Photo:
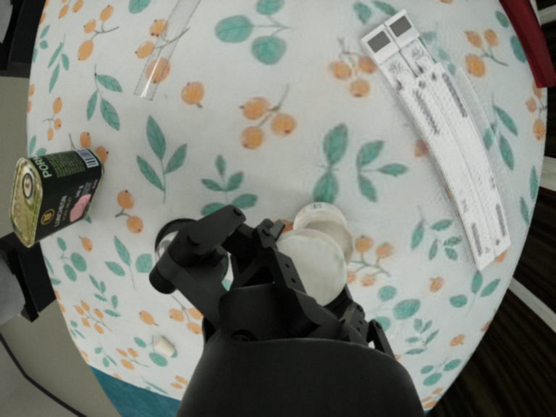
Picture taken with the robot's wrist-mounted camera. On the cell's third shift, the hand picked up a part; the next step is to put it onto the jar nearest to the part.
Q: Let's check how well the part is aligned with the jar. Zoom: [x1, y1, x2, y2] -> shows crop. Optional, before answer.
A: [250, 150, 440, 340]
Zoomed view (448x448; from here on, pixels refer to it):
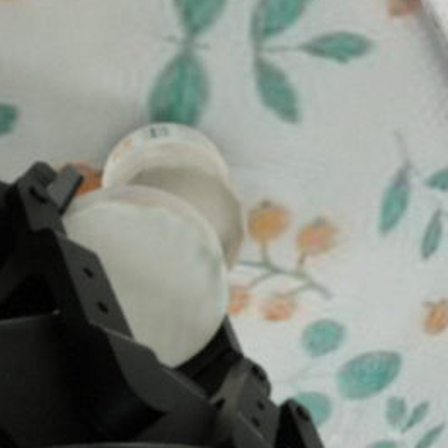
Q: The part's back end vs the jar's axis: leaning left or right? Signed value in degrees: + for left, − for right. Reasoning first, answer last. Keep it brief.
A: Leading end at (126, 275)
10 mm back along its center line: (126, 294)
If it were straight, that would be at (127, 294)
The difference has a component of 0.4 px left
At about 3.77 px/mm, that's 0.4 / 3.77 = 0.1 mm
Its back end leans asin(0.1 / 10) = 1° that way, so its leading end points right
So: 1
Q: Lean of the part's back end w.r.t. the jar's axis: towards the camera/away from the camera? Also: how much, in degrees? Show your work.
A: If it were straight, the part would be seen about 29° from end-on
It's seen about 29° from end-on
Its back end leans 29 - 29 = 0°
So: 0 degrees
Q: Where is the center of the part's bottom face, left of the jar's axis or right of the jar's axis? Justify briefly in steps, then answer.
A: Leading end at (126, 275), jar at (175, 233)
Gap along the axis ≈ 27.2 mm
Pushed straight on, it lands at (125, 234)
Its miss has a component of 49.6 px left
Scale that way ≈ 3.11 px/mm
Offset = 49.6 / 3.11 = 15.9 mm
So: left
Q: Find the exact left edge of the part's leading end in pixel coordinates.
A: (31, 285)
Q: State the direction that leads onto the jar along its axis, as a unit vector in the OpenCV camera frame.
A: [0.08, -0.27, 0.96]
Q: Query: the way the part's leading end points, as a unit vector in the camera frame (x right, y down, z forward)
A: [0.09, -0.28, 0.96]
